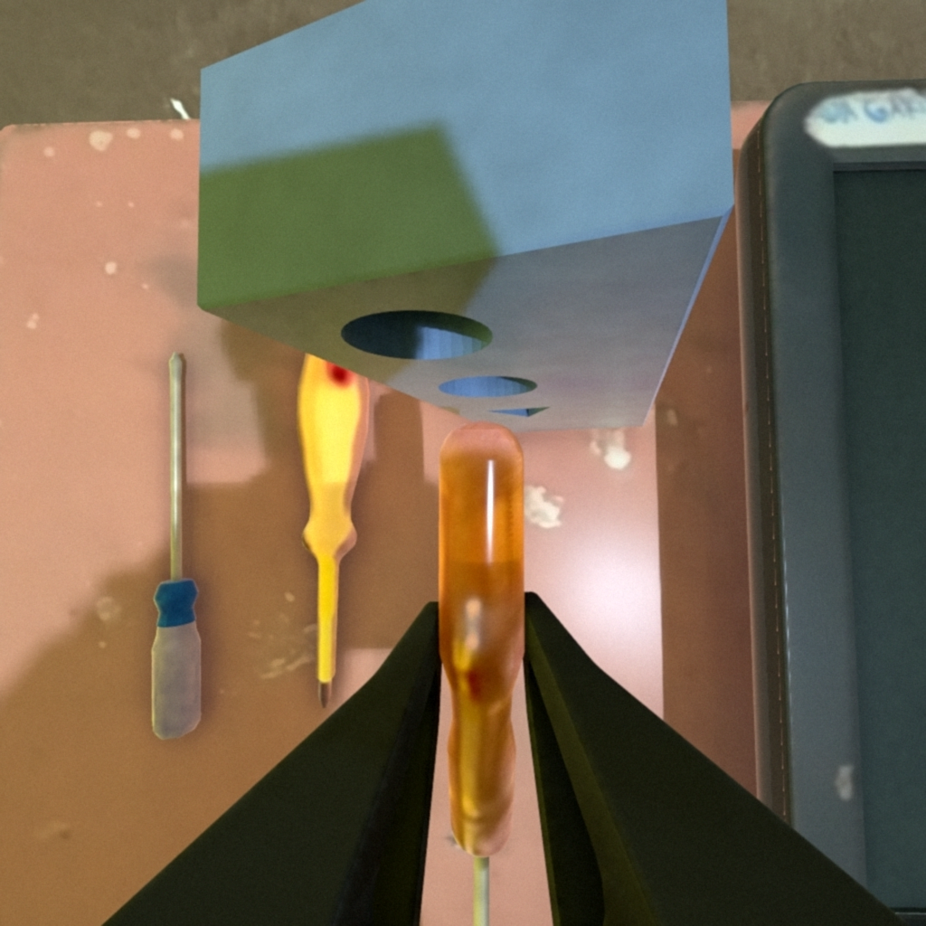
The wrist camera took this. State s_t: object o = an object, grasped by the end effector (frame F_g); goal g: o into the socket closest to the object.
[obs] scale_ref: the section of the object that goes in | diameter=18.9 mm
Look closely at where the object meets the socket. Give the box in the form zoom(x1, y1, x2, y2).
zoom(320, 280, 710, 670)
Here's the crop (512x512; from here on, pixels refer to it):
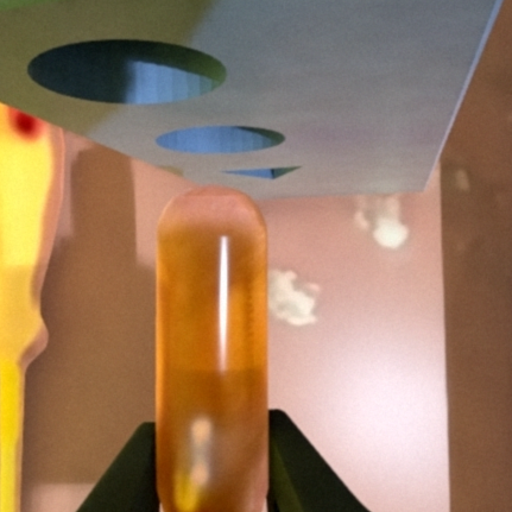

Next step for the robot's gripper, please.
Tilt the object's back end 7° towards the camera, pivoting on its leading end. Move the object 1.5 mm right and 2.4 mm away from the camera. Then slide it straight in.
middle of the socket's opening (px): (220,141)
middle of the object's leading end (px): (211,183)
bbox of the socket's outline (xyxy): [155, 125, 285, 153]
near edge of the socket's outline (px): (220,125)
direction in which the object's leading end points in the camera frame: [0.00, -1.00, -0.08]
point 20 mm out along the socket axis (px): (221,256)
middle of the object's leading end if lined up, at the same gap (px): (220,185)
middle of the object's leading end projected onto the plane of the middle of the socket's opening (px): (211,138)
